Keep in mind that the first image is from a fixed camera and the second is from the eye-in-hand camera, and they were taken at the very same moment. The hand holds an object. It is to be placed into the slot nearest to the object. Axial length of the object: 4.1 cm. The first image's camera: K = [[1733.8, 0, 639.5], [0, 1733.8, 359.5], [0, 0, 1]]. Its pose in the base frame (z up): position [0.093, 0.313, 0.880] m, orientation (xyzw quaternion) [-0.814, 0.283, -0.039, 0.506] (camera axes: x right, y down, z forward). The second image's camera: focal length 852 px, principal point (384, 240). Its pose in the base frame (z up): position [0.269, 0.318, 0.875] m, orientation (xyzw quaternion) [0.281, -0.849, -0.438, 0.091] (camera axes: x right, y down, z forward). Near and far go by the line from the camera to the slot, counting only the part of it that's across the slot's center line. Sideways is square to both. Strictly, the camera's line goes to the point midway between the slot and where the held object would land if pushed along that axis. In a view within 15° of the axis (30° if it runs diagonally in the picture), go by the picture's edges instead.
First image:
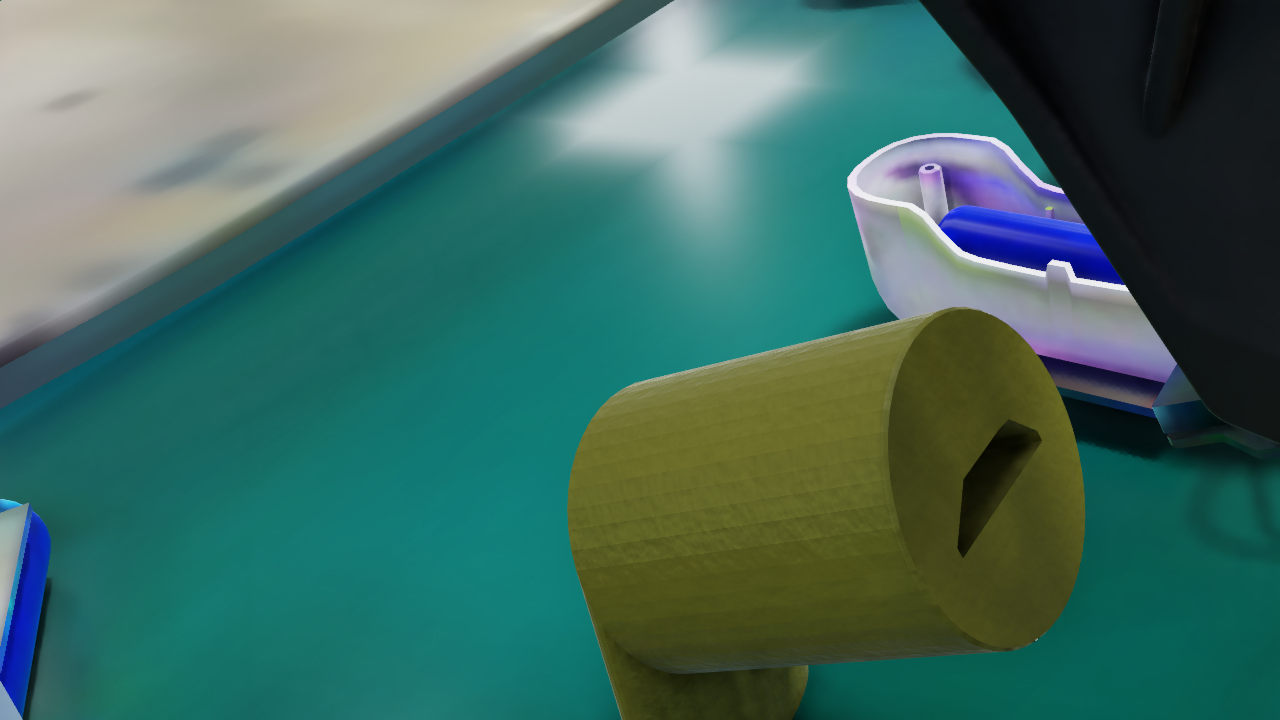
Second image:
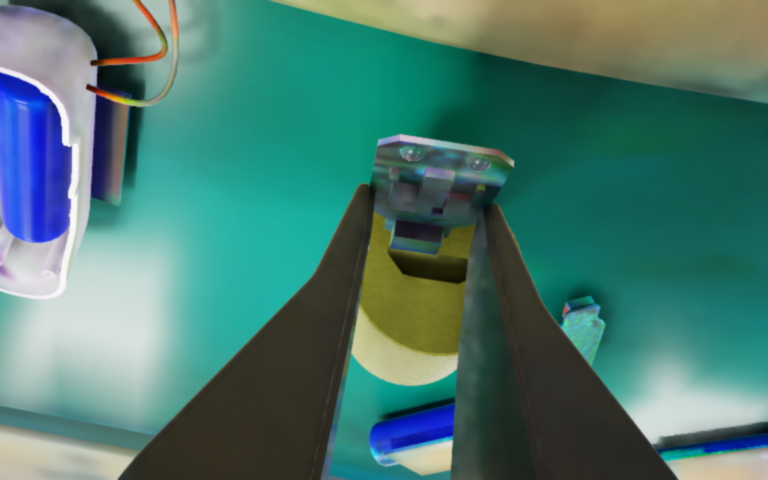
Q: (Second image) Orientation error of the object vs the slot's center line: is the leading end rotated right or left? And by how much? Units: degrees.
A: 1° right
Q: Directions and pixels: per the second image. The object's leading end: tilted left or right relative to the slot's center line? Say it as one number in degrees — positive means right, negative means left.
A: +1
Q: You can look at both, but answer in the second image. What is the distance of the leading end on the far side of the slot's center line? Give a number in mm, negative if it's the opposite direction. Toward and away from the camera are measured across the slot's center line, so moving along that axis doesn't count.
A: -3.6
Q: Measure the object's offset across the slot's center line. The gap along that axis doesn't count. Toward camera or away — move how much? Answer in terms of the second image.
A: 3.6 mm away from the camera.
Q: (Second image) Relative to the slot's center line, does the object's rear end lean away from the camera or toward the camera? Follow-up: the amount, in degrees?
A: 0°
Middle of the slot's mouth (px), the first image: (992, 475)
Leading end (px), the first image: (1172, 401)
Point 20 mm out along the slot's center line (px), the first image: (1161, 449)
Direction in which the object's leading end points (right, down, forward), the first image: [-0.71, 0.17, 0.68]
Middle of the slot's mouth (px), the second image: (437, 267)
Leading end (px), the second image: (414, 241)
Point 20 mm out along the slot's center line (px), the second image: (454, 239)
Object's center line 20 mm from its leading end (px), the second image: (428, 204)
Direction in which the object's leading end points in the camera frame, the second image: [-0.09, 0.31, 0.95]
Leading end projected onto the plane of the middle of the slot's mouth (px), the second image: (402, 267)
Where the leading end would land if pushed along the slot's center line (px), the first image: (1014, 428)
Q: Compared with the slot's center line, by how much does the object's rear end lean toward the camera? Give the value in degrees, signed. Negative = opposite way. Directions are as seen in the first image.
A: -1
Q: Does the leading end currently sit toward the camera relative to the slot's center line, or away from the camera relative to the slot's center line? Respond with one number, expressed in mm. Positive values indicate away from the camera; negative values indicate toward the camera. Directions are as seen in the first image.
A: +5.9
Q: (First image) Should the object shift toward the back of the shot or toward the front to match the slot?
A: Toward the front
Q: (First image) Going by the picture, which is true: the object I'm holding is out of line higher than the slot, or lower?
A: higher
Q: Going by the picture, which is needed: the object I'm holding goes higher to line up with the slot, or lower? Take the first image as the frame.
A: lower
